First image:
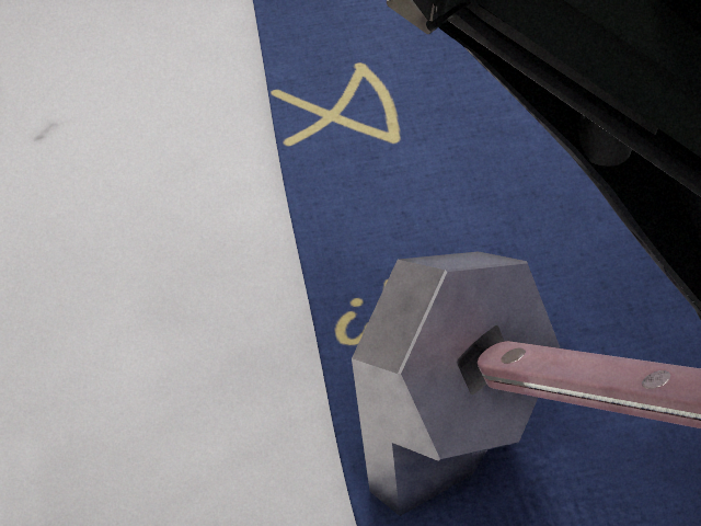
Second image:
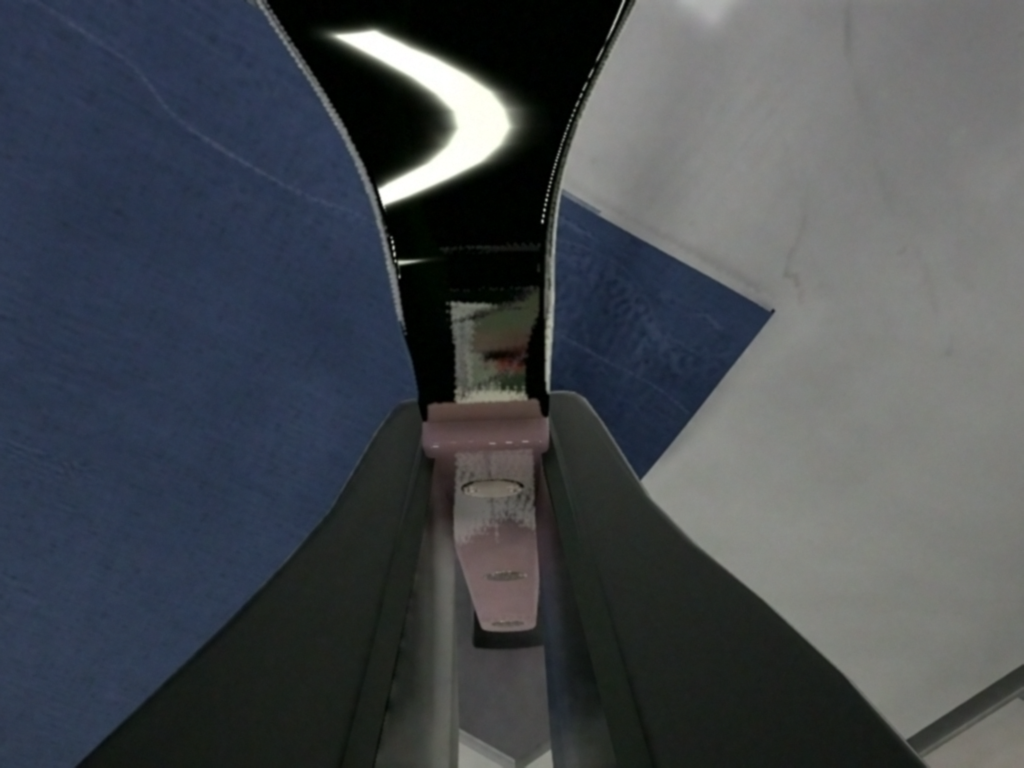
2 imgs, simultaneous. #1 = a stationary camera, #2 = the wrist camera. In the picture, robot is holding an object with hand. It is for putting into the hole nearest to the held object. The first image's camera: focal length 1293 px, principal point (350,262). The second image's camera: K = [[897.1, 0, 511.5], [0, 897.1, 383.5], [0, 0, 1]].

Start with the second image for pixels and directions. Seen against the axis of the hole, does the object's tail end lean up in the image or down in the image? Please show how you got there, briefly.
Leading end at (508,614)
50 mm back along its center line: (502,562)
If it were straight, that would be at (505,531)
The difference has a component of 30.7 px down in the image
At about 5.93 px/mm, that's 30.7 / 5.93 = 5.2 mm
Its tail end leans asin(5.2 / 50) = 6° that way, so its leading end points up in the image
=> Down
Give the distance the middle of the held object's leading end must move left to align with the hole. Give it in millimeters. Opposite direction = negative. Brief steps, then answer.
Leading end at (508,614), hole at (509,618)
Gap along the axis ≈ 1.0 mm
Pushed straight in, it lands at (508,615)
Its miss has a component of 0.9 px left
Scale that way ≈ 4.7 px/mm
Offset = 0.9 / 4.7 = 0.2 mm
=> -0.2
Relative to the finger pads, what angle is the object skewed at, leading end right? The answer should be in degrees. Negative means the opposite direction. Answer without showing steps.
0
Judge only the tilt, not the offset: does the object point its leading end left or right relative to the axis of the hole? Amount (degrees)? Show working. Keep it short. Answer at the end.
Leading end at (508,614)
50 mm back along its center line: (502,562)
If it were straight, that would be at (505,531)
The difference has a component of 3.2 px left
At about 6.18 px/mm, that's 3.2 / 6.18 = 0.5 mm
Its tail end leans asin(0.5 / 50) = 1° that way, so its leading end points right
=> Right, 1 deg
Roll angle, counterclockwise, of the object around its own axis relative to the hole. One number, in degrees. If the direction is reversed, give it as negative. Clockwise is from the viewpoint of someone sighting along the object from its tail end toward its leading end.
-1
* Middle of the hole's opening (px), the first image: (484,360)
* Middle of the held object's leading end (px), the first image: (488,362)
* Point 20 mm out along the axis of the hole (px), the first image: (540,376)
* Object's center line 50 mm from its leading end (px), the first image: (634,387)
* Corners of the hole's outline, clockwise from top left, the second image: (470,590), (545,587), (549,647), (472,650)
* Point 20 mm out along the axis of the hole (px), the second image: (508,591)
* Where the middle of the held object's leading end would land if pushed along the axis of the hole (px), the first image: (485,361)
